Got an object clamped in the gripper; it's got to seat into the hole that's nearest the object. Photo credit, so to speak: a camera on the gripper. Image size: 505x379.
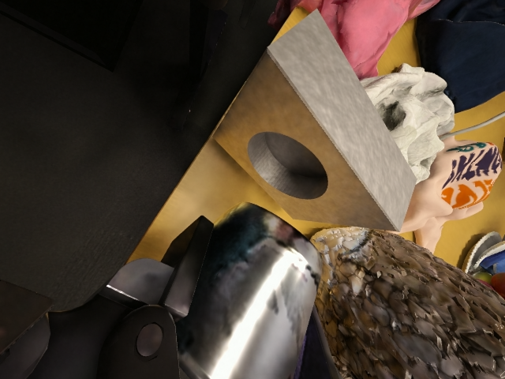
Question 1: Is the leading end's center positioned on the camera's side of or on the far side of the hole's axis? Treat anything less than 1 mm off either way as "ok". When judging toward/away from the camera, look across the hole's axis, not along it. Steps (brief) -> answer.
Leading end at (277, 230), hole at (283, 170)
Gap along the axis ≈ 45.0 mm
Pushed straight in, it lands at (311, 177)
Its miss has a component of 8.8 px towards the camera
Scale that way ≈ 0.77 px/mm
Offset = 8.8 / 0.77 = 11.4 mm
Answer: Camera's side
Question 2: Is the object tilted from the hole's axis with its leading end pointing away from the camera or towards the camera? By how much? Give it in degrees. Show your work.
Leading end at (277, 230)
50 mm back along its center line: (223, 312)
If it were straight, that would be at (223, 314)
The difference has a component of 0.8 px away from the camera
At about 0.64 px/mm, that's 0.8 / 0.64 = 1.2 mm
Its back end leans asin(1.2 / 50) = 1° that way, so its leading end points towards the camera
Answer: Towards, 1°
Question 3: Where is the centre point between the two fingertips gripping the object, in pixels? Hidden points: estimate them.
(250, 260)
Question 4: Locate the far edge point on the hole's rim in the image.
(274, 187)
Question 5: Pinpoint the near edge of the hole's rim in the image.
(298, 141)
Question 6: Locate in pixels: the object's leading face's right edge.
(318, 261)
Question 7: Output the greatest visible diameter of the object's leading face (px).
101 px
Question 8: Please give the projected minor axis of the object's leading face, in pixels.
23 px
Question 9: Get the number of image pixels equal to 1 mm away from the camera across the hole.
0.7
